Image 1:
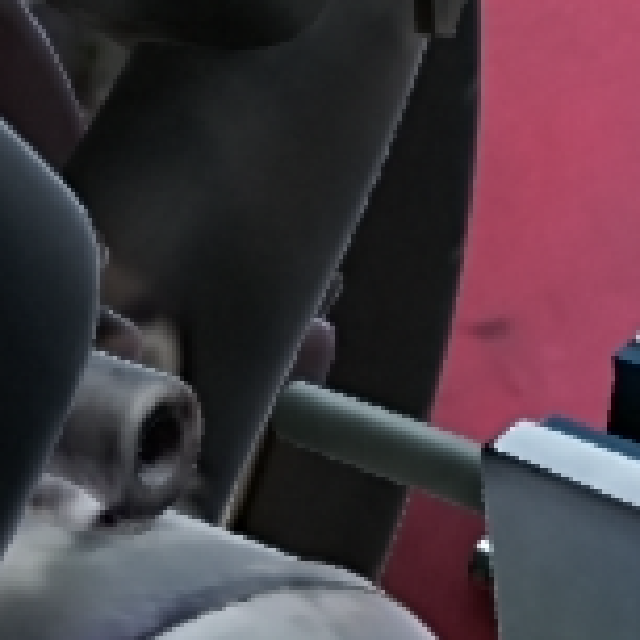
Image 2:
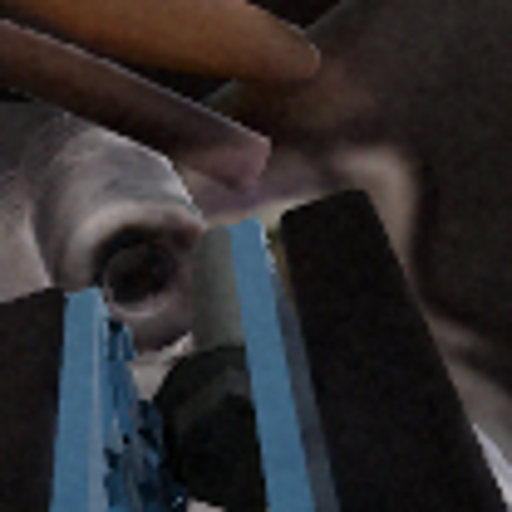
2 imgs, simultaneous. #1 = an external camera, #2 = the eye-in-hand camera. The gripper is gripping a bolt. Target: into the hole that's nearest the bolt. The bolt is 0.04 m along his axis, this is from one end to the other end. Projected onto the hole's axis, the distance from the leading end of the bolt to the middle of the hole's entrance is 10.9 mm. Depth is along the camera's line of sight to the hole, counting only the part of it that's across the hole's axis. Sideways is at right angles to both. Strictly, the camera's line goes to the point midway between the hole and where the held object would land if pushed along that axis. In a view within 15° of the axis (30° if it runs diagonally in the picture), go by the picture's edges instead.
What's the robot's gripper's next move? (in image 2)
Swing the bolt's back end 8° right and 8° away from the camera, pivoting on its leading end. Move the bolt 7.5 mm left and 4.0 mm away from the camera. Then push it straight in.
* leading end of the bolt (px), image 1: (289, 410)
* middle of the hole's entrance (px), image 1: (160, 452)
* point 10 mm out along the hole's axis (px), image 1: (243, 483)
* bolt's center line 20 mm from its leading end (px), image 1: (449, 467)
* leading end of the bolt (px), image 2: (226, 255)
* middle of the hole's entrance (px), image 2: (139, 280)
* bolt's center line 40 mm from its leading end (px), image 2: (243, 459)
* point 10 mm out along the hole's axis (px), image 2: (159, 328)
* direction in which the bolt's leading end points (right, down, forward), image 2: [-0.03, -0.28, 0.96]
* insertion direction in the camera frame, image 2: [-0.21, -0.35, 0.91]
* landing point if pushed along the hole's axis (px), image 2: (200, 207)
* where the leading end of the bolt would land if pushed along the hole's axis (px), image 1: (198, 378)
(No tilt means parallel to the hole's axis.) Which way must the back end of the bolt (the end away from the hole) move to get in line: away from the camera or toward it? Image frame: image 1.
Away from the camera
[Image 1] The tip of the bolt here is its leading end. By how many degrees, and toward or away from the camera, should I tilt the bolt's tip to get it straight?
11 degrees, toward the camera.
